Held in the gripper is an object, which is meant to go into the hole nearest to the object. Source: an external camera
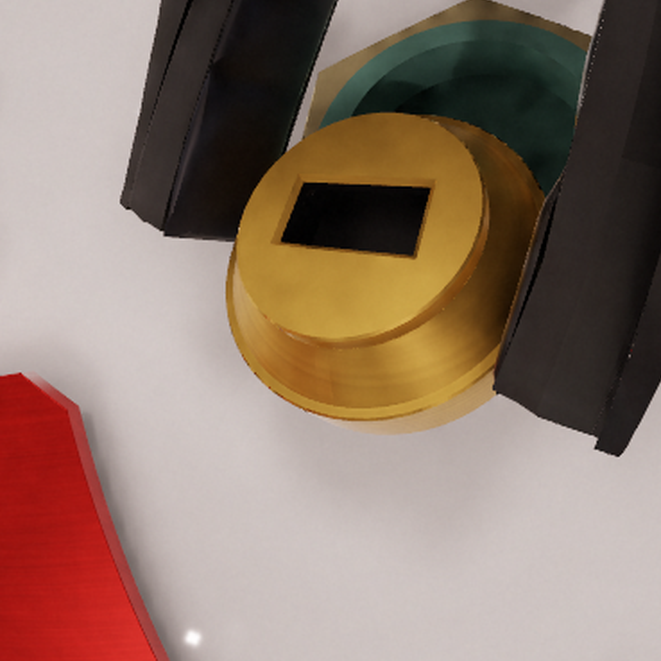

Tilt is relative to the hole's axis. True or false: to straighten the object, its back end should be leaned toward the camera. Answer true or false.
true
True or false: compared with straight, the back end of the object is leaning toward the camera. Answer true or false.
false
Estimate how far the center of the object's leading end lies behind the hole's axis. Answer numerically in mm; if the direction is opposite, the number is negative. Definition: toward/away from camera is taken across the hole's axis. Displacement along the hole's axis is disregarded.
-20.1
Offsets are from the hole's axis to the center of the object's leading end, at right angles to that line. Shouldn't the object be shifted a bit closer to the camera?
No
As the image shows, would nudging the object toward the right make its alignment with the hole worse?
No
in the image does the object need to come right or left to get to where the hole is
right
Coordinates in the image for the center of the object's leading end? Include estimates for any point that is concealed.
x=396, y=278
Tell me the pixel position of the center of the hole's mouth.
x=467, y=140
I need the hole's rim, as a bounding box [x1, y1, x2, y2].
[340, 40, 602, 269]
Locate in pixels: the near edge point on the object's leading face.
x=448, y=423
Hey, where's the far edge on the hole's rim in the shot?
x=420, y=53
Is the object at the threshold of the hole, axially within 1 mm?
No
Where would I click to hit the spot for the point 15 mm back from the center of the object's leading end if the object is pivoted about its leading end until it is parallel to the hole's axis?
x=362, y=235
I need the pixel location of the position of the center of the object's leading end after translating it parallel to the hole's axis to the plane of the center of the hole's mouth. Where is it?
x=408, y=292
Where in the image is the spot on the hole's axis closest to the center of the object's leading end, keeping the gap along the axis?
x=461, y=117
